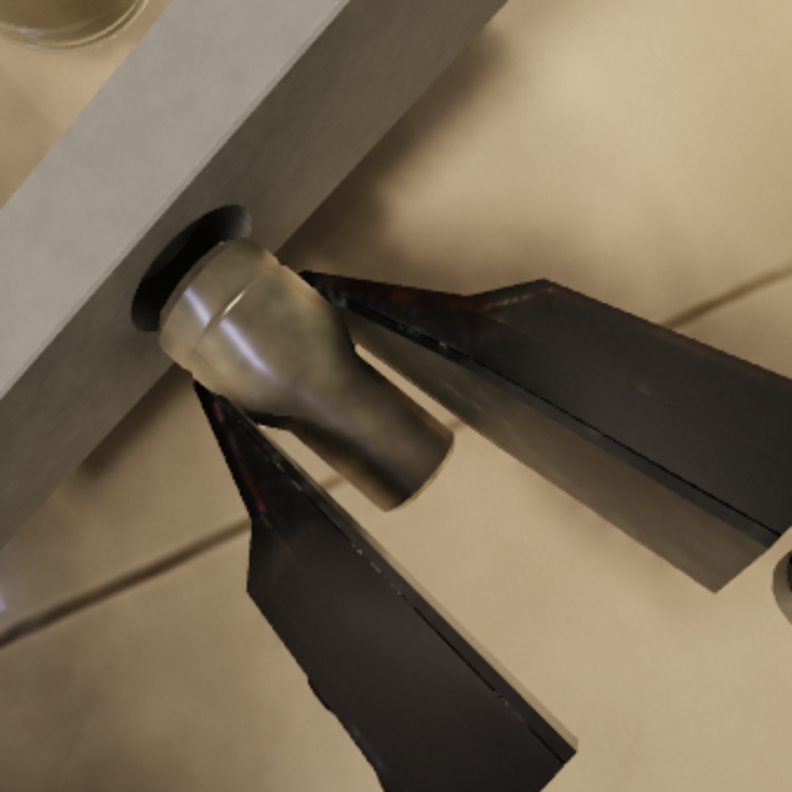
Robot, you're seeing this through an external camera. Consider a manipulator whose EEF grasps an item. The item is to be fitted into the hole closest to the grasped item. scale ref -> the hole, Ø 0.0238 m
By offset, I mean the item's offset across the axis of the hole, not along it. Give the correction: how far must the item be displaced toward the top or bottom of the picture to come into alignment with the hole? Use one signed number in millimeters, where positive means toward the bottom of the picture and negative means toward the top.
-1.2 mm
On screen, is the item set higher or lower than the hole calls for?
lower
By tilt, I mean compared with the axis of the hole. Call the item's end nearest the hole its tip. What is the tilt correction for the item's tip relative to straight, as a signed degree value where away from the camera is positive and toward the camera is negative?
+6°
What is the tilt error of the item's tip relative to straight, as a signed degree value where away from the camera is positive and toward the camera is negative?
-6°
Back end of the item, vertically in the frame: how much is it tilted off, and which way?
4°, up
